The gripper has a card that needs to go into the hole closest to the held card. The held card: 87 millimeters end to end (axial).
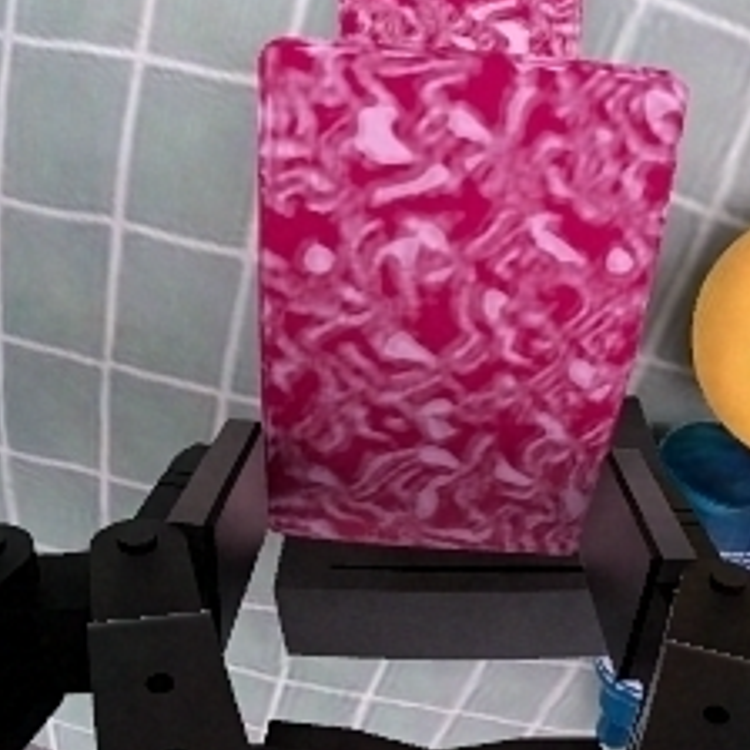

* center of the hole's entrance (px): (461, 568)
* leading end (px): (423, 547)
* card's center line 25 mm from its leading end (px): (436, 440)
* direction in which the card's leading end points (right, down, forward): [-0.08, 0.85, 0.53]
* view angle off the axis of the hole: 42°
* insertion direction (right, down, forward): [0.00, 0.85, 0.53]
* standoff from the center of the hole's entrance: 25.5 mm
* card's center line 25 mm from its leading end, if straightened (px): (423, 440)
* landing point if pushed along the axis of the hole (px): (423, 632)

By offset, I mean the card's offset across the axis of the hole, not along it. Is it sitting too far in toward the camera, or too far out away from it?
Too far in toward the camera

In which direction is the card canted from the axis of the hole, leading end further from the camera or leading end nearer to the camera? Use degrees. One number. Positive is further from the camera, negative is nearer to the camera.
0

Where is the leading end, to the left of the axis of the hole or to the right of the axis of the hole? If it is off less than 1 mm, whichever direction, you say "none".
left

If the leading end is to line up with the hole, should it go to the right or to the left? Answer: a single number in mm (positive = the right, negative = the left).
7.7

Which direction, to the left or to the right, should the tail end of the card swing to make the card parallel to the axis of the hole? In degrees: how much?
5° left

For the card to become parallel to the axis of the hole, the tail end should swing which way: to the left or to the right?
left
